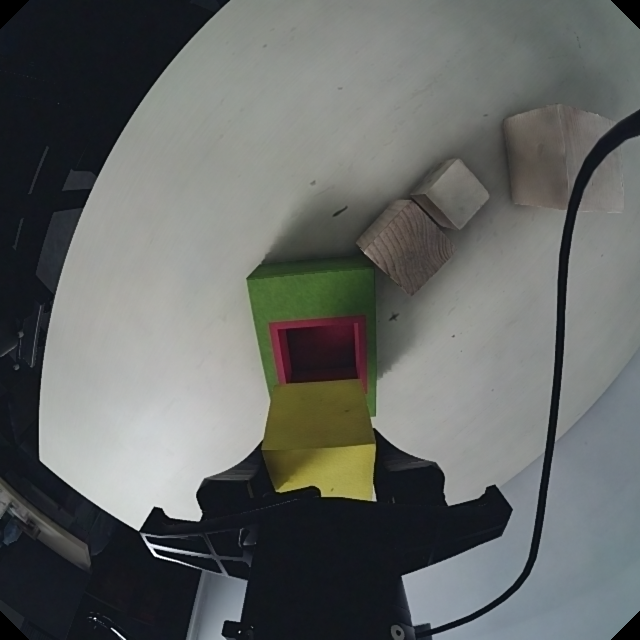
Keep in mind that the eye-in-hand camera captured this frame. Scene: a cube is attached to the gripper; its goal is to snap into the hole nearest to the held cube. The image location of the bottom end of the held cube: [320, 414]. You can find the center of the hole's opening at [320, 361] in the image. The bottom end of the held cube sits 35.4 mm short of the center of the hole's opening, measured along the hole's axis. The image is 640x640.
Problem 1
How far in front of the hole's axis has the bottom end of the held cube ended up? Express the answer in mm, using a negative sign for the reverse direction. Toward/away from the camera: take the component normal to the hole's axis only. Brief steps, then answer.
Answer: Leading end at [320, 414], hole at [320, 361]
Gap along the axis ≈ 35.4 mm
Pushed straight in, it lands at [320, 386]
Its miss has a component of 25.5 px away from the viewer
Scale that way ≈ 1.04 px/mm
Offset = 25.5 / 1.04 = 24.5 mm
=> -24.5
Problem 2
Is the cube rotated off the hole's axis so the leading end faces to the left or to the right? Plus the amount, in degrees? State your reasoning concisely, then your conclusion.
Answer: Leading end at [320, 414]
50 mm back along its center line: [321, 468]
If it were straight, that would be at [319, 468]
The difference has a component of 2.0 px to the right
At about 1.68 px/mm, that's 2.0 / 1.68 = 1.2 mm
Its rear end leans asin(1.2 / 50) = 1° that way, so its leading end points to the left
=> 1° left
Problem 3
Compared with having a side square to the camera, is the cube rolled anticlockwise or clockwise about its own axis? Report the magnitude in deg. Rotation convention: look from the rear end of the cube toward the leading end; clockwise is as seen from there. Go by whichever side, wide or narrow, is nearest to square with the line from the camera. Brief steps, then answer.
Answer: Across its leading end, its midline runs from [279, 416] to [361, 411]
Square to the camera, that would run from [279, 415] to [361, 413]
So it's rolled about 3° anticlockwise
=> 3° anticlockwise
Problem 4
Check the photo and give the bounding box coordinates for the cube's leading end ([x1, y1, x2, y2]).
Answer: [273, 378, 361, 444]
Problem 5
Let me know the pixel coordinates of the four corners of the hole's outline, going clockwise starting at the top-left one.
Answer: [276, 329], [357, 322], [360, 389], [288, 394]
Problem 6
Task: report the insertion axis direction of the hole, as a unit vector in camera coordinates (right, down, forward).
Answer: [0.01, -0.39, 0.92]
